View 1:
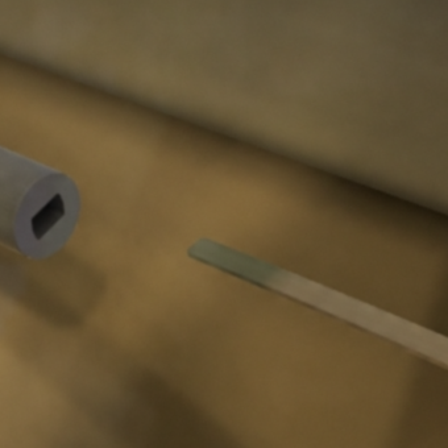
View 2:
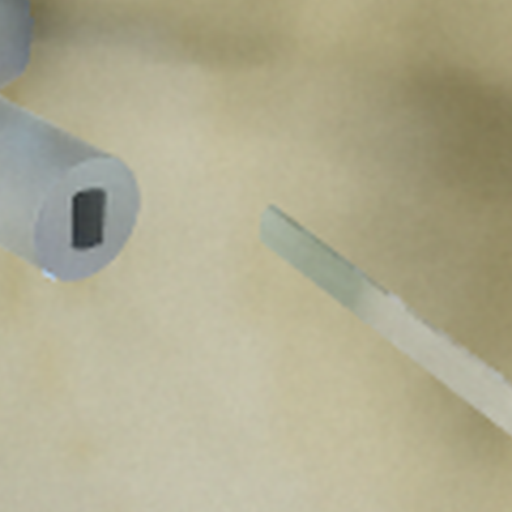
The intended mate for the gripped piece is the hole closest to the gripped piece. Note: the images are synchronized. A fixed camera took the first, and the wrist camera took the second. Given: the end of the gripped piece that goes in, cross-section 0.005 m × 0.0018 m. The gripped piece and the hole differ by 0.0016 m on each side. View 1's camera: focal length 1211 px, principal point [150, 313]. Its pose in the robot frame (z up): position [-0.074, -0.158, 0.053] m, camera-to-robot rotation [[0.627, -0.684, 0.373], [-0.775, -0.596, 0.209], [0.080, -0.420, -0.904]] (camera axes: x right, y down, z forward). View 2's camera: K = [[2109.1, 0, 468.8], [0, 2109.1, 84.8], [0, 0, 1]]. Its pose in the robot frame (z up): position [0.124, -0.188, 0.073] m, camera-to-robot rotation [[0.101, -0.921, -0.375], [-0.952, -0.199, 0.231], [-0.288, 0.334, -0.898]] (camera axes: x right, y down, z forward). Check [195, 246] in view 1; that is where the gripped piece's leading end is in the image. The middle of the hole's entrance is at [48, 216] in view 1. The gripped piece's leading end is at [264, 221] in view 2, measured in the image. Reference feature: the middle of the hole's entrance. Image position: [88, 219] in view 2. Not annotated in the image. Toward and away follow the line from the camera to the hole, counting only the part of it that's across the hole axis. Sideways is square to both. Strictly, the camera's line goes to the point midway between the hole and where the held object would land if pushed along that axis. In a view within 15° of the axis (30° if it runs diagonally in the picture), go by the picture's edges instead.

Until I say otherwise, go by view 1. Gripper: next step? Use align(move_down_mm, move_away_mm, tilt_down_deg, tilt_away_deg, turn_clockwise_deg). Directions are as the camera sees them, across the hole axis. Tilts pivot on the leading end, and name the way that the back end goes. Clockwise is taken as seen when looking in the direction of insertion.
align(5.8, -8.0, -1, 7, -5)
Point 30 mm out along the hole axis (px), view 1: [173, 274]
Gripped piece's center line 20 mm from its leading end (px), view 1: [279, 284]
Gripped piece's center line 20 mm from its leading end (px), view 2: [375, 305]
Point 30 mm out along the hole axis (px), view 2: [256, 314]
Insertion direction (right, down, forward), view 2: [-0.74, -0.32, 0.59]
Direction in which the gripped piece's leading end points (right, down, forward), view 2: [-0.66, -0.41, 0.63]
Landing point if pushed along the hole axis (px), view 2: [116, 143]
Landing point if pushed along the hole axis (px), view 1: [87, 199]
